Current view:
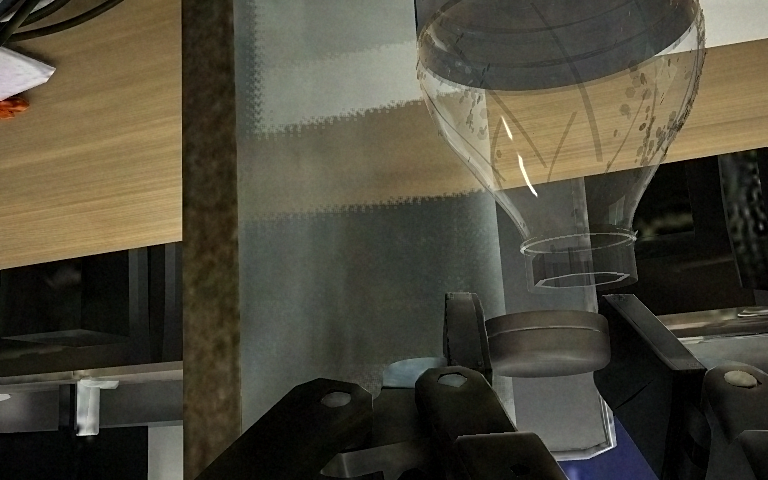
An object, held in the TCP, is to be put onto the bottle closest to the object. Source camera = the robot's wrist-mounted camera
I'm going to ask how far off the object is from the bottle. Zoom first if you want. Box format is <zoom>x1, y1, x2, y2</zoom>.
<zoom>340, 140, 680, 480</zoom>
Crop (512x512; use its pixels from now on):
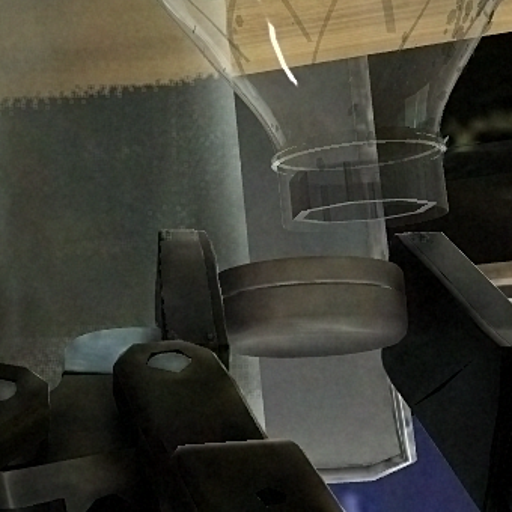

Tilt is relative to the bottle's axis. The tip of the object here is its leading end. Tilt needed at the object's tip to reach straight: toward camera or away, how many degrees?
Toward, 5.6°

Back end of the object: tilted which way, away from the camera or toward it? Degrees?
Toward the camera, 5.6°

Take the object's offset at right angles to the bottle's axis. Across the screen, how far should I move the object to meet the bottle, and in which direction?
9.3 mm to the right

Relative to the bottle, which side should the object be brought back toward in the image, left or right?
Right

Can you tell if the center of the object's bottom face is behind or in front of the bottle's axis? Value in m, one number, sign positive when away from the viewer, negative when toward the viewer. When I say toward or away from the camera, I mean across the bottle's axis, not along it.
-0.0128

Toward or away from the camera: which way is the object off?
Toward the camera

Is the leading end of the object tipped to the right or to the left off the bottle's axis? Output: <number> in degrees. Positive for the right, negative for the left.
1.1

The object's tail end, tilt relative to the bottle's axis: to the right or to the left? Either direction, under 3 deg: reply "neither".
neither

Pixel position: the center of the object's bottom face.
(304, 276)

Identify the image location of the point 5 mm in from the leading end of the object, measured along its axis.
(307, 312)

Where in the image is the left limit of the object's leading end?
(208, 282)

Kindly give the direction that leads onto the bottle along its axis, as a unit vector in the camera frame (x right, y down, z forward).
[-0.06, -0.97, 0.22]

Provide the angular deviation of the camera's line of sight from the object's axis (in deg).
78.6 deg

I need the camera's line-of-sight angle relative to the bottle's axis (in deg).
81.4 deg

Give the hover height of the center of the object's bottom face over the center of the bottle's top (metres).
0.0101 m

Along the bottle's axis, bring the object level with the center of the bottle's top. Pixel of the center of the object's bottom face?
(296, 204)

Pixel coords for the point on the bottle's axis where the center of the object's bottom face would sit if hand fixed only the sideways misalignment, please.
(371, 279)

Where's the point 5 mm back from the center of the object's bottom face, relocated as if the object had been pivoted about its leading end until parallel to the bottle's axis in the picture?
(308, 312)
